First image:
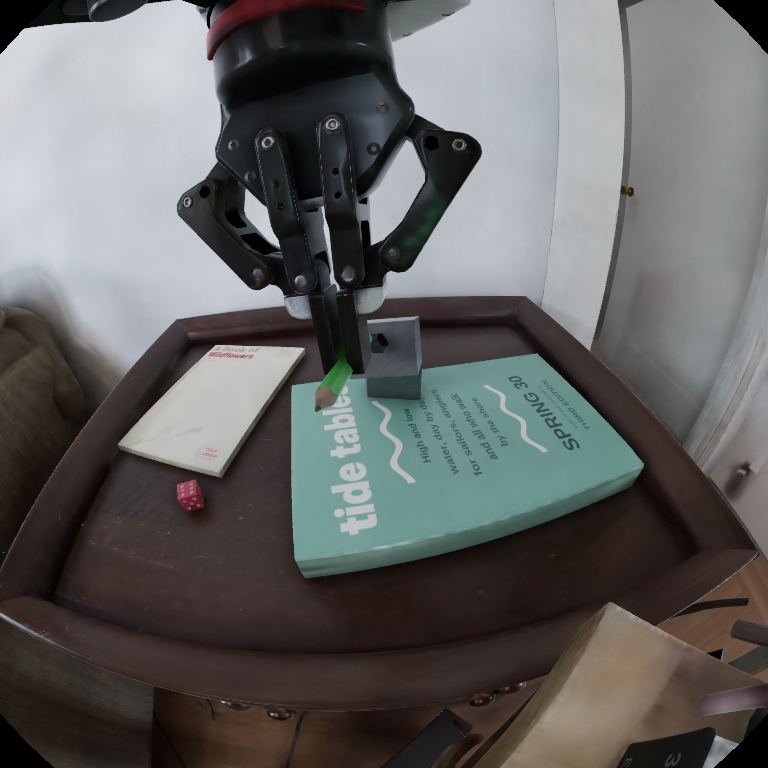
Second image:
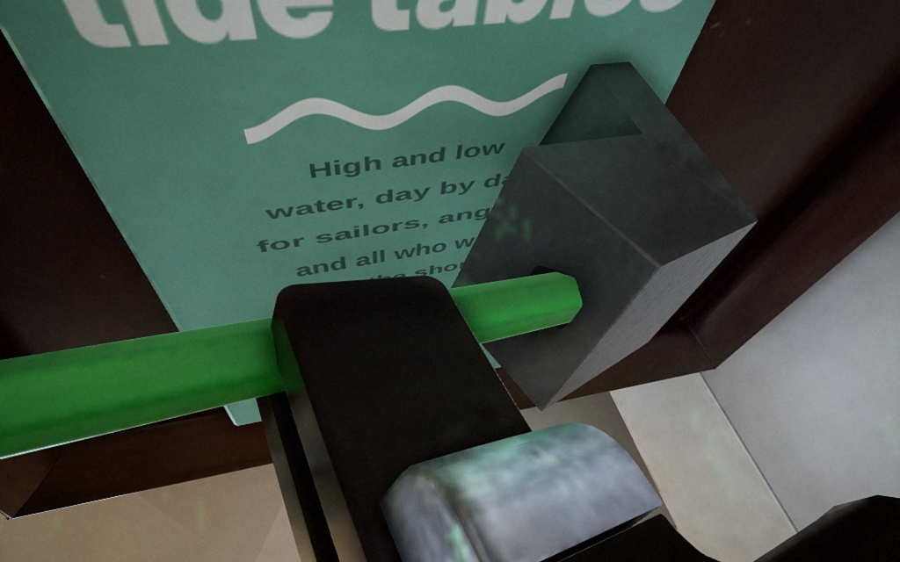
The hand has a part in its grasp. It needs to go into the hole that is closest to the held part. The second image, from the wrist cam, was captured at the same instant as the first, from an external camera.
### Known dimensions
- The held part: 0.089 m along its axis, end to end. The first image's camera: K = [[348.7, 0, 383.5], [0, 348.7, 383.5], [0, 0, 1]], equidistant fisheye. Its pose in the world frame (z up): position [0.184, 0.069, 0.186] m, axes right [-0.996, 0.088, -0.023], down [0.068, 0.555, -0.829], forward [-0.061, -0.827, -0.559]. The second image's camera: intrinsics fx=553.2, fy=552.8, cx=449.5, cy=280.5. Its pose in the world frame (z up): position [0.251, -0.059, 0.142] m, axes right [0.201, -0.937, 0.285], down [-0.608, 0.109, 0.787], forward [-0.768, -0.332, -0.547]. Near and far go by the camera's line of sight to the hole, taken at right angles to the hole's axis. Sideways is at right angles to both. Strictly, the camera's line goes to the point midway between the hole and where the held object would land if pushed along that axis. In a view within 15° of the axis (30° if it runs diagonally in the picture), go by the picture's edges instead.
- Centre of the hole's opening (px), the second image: [549, 297]
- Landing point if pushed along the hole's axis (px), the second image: [581, 289]
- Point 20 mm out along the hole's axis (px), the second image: [477, 328]
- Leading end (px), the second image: [563, 296]
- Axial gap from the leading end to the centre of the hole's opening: 5.5 mm
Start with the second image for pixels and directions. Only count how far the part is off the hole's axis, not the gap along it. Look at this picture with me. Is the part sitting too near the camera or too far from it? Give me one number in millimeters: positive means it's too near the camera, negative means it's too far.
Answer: +7.2 mm
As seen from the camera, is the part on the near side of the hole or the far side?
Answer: near
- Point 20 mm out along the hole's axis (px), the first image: [370, 347]
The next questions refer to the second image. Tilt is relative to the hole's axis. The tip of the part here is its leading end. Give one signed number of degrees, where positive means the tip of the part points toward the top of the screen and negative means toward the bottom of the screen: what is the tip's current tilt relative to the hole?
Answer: -9
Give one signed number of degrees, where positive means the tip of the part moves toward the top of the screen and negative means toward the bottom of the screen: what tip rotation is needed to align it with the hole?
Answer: 9
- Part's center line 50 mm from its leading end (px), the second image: [272, 354]
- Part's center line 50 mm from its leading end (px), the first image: [343, 369]
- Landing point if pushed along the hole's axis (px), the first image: [366, 337]
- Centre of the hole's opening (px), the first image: [377, 343]
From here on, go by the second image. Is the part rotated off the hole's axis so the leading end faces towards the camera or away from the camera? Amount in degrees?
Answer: Towards, 5°
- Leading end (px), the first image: [364, 338]
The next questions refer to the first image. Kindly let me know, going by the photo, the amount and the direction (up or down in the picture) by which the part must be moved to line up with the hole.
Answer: Down, 3.4 mm
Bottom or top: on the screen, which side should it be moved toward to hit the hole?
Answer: bottom
